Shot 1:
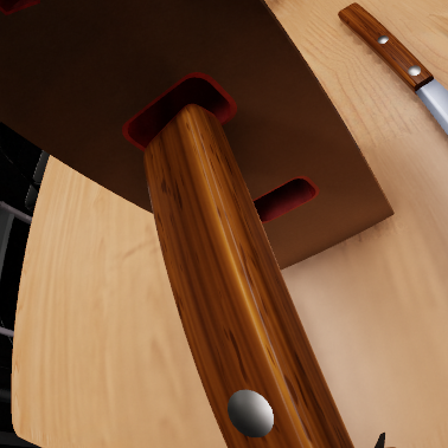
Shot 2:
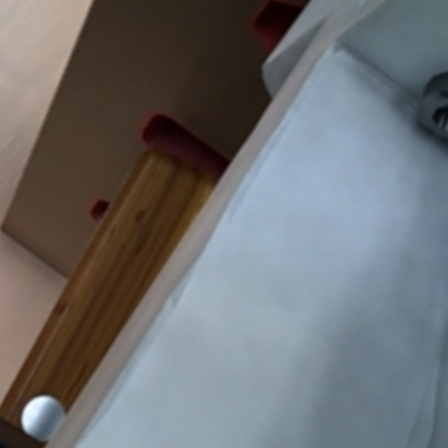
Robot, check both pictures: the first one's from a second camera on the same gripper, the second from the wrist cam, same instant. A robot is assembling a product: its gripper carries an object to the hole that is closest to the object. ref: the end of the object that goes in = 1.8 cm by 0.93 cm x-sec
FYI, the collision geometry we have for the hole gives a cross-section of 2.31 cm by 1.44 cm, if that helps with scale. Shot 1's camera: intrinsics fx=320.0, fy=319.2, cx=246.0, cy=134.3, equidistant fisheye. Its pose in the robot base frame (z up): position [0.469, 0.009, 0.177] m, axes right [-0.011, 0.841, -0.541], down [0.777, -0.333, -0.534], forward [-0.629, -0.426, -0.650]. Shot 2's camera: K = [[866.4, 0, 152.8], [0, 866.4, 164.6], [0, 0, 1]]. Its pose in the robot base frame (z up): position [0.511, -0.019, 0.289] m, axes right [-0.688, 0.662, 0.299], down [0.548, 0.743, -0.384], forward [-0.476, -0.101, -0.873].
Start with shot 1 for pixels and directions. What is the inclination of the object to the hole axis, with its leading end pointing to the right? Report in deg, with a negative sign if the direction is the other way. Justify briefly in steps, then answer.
Leading end at (176, 127)
50 mm back along its center line: (255, 370)
If it were straight, that would be at (200, 382)
The difference has a component of 56.9 px to the right
At about 7.44 px/mm, that's 56.9 / 7.44 = 7.6 mm
Its tail end leans asin(7.6 / 50) = 9° that way, so its leading end points to the left
=> -9

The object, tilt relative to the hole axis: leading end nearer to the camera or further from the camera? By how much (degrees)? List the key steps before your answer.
If it were straight, the object would be seen about 42° from end-on
It's seen about 43° from end-on
Its tail end leans 43 - 42 = 1° further from the camera, so its leading end points nearer to the camera
=> Nearer, 1°

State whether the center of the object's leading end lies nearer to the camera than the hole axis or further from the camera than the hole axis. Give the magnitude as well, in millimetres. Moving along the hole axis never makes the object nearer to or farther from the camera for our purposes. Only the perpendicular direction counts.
Nearer, 0.1 mm

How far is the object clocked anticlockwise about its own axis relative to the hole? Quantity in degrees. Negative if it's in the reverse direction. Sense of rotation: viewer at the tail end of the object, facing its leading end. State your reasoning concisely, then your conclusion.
Across its leading end, its midline runs from (155, 149) to (200, 103)
Matched to the hole, that would run from (152, 147) to (203, 105)
So it's rolled about 7° anticlockwise
=> +7
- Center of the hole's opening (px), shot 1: (178, 121)
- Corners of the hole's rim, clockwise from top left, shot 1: (120, 130), (197, 70), (238, 111), (164, 161)
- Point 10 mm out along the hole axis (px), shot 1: (179, 153)
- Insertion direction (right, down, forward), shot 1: [-0.18, -0.68, 0.71]
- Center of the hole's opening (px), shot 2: (193, 158)
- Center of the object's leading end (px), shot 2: (187, 164)
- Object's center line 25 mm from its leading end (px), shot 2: (127, 271)
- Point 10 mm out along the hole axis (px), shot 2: (167, 194)
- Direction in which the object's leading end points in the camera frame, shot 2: [0.46, -0.80, 0.38]
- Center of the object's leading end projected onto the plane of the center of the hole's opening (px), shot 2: (192, 157)
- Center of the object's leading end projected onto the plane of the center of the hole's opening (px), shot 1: (176, 120)
